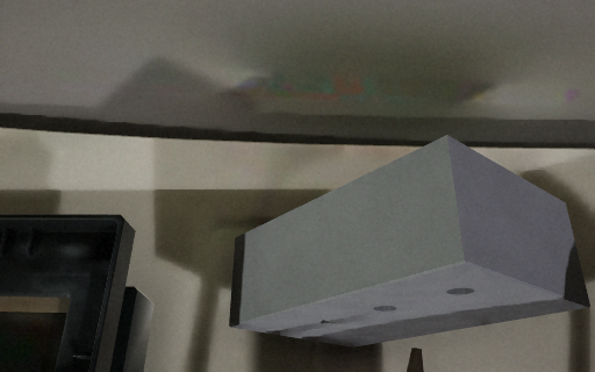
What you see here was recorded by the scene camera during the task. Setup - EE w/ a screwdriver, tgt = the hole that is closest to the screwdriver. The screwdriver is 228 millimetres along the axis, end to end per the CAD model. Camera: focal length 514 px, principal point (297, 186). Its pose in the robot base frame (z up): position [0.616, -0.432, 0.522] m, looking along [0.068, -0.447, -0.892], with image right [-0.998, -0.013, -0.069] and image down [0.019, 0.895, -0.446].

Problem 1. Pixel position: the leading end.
(416, 348)
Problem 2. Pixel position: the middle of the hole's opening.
(385, 308)
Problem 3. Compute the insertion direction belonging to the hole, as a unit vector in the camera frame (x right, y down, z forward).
[0.01, -0.89, 0.45]
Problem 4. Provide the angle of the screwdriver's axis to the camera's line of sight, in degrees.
84°
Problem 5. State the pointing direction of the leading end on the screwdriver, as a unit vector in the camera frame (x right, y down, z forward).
[0.16, -0.92, 0.37]
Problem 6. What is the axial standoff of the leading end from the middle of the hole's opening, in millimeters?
11 mm
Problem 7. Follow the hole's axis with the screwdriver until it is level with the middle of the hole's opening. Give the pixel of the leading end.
(413, 306)
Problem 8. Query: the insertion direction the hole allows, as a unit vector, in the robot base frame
[0.00, -1.00, 0.00]
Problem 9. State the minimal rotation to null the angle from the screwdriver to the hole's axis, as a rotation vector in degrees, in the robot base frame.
[4, 0, 9]
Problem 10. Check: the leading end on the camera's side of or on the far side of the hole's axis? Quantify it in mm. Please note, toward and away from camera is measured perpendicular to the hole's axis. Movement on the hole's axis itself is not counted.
Camera's side, 1 mm
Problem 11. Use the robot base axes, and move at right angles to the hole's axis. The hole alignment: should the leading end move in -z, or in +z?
-z
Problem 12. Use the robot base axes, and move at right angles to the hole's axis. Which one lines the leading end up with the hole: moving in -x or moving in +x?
+x
